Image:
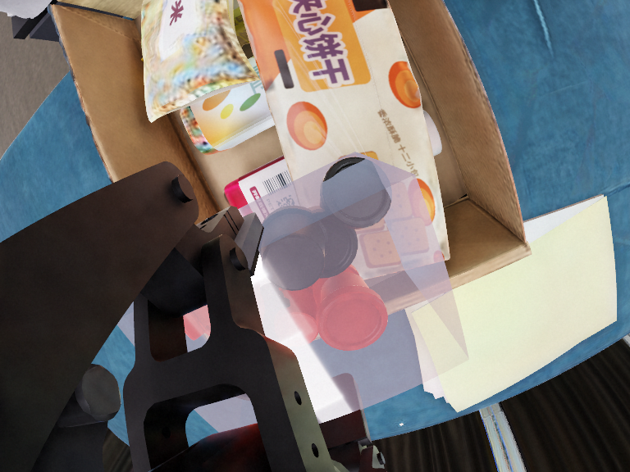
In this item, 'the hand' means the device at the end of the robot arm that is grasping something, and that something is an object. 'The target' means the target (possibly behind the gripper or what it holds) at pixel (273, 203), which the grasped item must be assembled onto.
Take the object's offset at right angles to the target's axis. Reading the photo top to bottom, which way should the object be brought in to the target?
Toward the top
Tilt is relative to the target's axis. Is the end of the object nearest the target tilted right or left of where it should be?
left
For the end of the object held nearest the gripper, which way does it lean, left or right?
right
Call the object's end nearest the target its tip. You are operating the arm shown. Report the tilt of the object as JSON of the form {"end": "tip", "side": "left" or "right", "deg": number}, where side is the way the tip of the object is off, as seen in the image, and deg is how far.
{"end": "tip", "side": "left", "deg": 10.4}
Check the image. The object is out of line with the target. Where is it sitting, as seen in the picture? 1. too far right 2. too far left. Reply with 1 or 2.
1
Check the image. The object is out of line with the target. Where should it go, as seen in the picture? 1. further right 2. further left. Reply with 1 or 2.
2
